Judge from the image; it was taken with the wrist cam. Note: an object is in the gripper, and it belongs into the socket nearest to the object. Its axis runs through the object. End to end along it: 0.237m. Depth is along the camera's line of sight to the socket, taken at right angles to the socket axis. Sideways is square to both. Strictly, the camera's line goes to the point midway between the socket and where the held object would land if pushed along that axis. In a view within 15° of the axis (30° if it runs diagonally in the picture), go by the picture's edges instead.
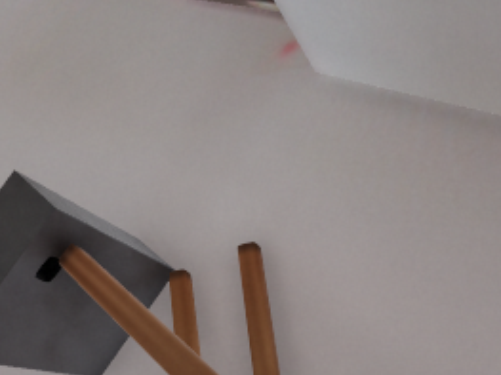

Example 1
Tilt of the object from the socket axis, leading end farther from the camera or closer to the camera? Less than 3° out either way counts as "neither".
Farther
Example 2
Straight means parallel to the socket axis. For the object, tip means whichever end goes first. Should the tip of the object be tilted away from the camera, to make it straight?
No
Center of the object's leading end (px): [70, 255]
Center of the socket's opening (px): [49, 269]
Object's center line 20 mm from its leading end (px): [107, 291]
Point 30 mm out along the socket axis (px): [108, 333]
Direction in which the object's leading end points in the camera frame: [-0.63, -0.37, 0.69]
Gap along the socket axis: 1 mm
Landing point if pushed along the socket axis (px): [68, 253]
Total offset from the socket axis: 7 mm
